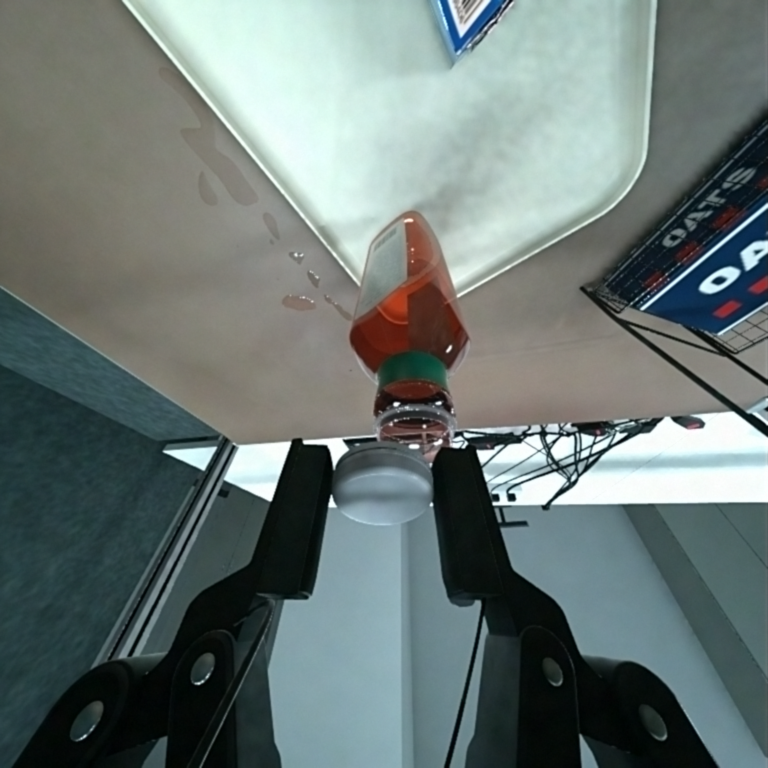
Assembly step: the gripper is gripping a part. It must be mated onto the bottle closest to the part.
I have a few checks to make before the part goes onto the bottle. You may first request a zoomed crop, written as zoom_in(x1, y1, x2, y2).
zoom_in(240, 350, 480, 590)
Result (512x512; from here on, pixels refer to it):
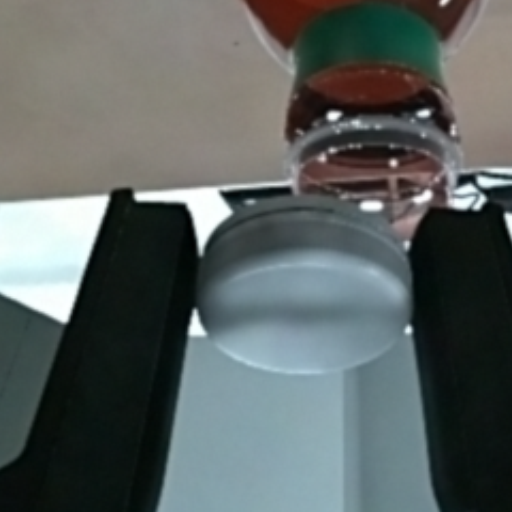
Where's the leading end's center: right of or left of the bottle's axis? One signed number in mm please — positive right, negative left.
-14.1
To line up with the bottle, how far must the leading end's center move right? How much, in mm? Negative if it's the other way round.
+14.1
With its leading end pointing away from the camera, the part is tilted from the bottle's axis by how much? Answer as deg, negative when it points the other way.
+15.4
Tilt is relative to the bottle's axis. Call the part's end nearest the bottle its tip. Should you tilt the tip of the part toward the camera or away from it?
toward
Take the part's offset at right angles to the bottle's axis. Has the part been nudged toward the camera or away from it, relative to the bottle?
Toward it
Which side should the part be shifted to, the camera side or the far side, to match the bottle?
The far side, 5.2 mm.
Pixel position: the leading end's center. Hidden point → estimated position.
(304, 264)
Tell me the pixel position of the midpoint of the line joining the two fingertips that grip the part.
(305, 210)
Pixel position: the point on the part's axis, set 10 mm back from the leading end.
(304, 313)
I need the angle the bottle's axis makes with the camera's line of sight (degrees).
66.9
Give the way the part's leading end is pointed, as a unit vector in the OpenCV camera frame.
[0.00, -0.56, 0.83]
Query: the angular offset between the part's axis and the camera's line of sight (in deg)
55.1
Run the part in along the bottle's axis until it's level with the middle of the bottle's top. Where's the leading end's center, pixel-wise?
(306, 218)
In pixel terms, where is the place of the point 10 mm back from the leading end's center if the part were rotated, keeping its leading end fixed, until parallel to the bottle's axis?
(302, 319)
